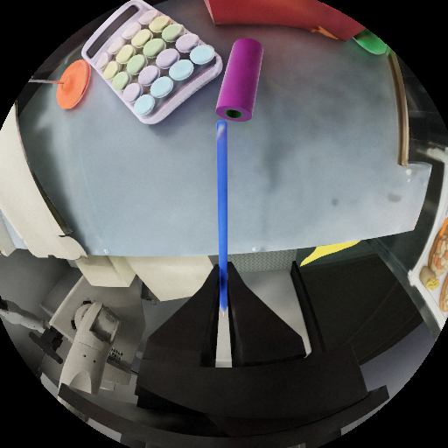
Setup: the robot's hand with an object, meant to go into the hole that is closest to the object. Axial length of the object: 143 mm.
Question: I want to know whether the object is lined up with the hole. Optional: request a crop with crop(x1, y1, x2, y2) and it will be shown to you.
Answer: crop(160, 70, 260, 170)
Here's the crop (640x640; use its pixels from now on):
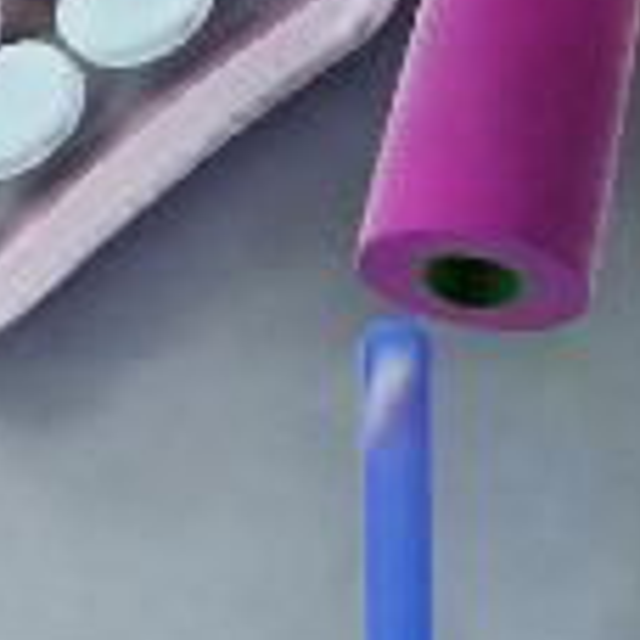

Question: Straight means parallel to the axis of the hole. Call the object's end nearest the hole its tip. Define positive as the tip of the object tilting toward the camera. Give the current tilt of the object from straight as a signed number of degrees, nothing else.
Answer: 8

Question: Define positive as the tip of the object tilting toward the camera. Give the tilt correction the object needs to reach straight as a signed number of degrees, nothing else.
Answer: -8

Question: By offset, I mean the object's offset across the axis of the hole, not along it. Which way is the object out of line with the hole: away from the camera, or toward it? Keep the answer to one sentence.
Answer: It is out of line toward the camera.

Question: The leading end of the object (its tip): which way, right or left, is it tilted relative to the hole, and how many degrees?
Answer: Left, 11°

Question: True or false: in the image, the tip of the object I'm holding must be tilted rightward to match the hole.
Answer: True
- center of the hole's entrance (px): x=472, y=283
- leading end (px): x=396, y=322
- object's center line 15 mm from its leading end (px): x=397, y=491
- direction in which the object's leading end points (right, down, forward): [-0.01, -0.94, -0.35]
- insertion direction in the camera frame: [0.18, -0.96, -0.21]
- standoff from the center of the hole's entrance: 0.67 cm
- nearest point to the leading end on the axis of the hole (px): x=458, y=348
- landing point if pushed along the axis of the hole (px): x=410, y=256
